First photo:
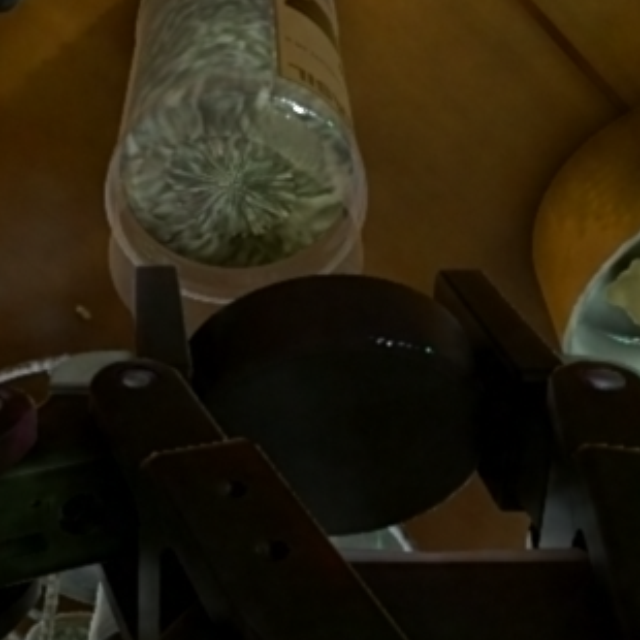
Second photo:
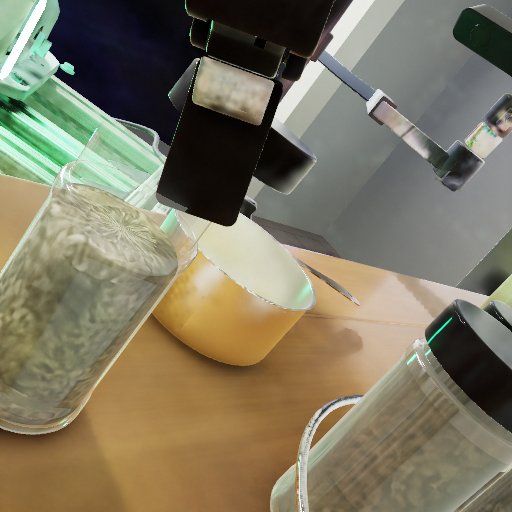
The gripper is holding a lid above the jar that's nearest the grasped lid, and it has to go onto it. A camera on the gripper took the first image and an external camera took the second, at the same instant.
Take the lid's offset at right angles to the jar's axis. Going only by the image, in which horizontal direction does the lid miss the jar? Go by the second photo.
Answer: Rightward
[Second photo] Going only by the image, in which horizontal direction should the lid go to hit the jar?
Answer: Leftward
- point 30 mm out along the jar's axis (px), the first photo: (234, 330)
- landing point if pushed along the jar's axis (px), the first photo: (310, 267)
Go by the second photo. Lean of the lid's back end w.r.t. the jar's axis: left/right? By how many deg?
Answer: 3.2° right
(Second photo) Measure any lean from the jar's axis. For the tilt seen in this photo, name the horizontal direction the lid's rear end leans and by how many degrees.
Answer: Right, 3.2°
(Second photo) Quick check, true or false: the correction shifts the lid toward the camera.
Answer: True
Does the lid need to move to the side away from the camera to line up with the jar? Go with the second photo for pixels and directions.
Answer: No
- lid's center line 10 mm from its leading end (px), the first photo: (330, 433)
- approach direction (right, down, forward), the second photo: [-0.59, 0.74, 0.34]
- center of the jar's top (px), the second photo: (135, 206)
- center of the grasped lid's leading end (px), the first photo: (320, 381)
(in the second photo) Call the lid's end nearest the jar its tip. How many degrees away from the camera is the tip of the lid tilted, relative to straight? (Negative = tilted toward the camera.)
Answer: -4.7°
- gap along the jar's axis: 27.5 mm
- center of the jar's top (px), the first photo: (234, 209)
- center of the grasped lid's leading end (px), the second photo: (230, 144)
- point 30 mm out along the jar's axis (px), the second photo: (194, 119)
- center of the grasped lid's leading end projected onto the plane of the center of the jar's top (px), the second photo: (179, 216)
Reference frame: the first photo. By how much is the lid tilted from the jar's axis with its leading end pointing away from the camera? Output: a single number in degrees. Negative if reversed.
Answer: -3.7
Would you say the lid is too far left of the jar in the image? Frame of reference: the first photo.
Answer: No
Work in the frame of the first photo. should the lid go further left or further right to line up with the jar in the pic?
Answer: further left
